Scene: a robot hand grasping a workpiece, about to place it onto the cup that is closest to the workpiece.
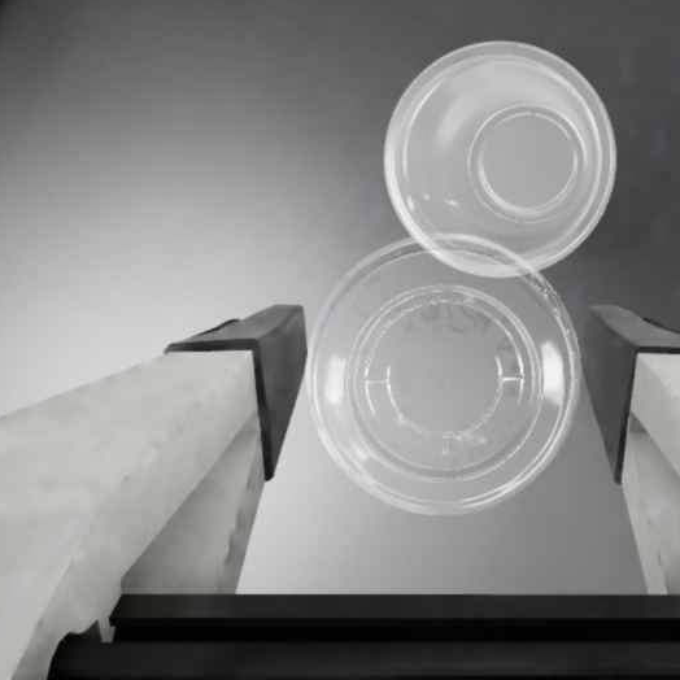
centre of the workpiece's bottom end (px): (443, 373)
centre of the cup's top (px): (495, 159)
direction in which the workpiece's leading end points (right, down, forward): [-0.04, 0.02, 1.00]
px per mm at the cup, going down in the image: 5.4
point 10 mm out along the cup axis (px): (484, 157)

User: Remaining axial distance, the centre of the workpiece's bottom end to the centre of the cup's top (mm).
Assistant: Can't tell exactly when looking along the axis: roughly 6 to 25 mm. A look from the side would settle it.
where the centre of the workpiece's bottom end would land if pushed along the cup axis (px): (463, 358)

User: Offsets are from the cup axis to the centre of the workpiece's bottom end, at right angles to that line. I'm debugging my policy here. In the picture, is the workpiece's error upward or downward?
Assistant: Downward

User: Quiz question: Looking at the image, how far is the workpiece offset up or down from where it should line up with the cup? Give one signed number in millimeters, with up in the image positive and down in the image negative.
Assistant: -37.1 mm

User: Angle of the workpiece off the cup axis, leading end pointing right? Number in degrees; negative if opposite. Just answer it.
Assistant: -14

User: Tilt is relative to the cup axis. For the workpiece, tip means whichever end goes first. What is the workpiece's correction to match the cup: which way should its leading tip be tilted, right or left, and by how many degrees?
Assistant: Right, 14 degrees

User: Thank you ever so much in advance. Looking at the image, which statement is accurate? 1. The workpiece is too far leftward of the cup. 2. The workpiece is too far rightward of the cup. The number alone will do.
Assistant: 1

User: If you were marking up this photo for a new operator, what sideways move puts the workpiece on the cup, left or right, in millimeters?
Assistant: Right, 6.2 mm

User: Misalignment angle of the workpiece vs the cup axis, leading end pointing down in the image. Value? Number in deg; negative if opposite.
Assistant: 1

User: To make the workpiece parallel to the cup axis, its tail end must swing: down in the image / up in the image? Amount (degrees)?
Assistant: 1° down
